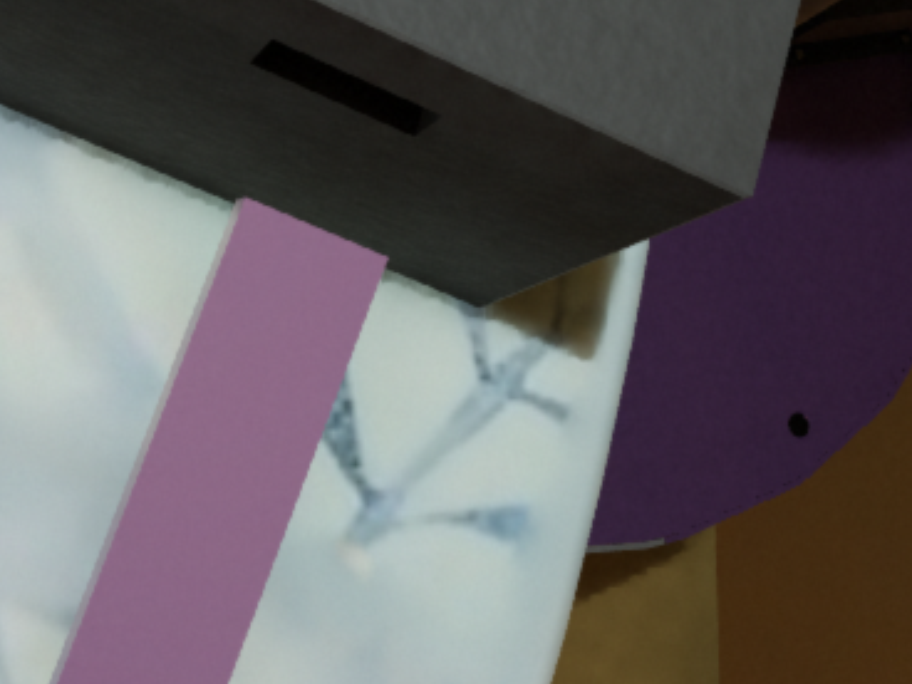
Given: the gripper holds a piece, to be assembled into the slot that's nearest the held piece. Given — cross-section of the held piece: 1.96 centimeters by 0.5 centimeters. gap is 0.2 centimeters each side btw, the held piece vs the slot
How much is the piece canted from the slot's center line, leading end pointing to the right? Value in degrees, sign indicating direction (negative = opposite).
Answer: +3
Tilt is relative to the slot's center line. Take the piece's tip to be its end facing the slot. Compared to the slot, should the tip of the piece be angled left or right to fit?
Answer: Left.
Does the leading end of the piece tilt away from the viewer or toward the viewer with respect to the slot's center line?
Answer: toward
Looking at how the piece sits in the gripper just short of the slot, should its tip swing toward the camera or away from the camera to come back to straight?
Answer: Its tip should swing 11° away from the camera.
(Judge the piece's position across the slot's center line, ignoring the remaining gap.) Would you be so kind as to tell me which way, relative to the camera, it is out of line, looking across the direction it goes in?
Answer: Away from the camera
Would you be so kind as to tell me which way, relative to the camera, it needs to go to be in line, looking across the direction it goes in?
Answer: Toward the camera
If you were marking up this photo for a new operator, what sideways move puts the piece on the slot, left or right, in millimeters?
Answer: Left, 2 mm
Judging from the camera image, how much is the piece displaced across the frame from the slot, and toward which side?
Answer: 2 mm toward the right
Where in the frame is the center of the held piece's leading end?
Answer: [312, 228]
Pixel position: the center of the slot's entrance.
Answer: [345, 89]
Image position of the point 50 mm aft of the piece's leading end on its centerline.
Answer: [166, 610]
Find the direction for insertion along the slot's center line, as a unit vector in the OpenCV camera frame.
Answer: [0.31, -0.91, 0.28]
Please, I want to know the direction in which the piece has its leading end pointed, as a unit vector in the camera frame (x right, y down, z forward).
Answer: [0.36, -0.93, 0.10]
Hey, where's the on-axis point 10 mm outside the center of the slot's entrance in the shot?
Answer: [322, 160]
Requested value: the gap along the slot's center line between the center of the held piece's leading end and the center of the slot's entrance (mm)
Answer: 18 mm
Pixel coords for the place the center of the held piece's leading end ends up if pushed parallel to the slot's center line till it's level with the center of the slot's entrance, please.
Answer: [353, 103]
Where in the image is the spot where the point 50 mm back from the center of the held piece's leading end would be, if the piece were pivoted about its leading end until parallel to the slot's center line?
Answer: [184, 617]
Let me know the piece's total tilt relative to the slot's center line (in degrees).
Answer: 11 degrees
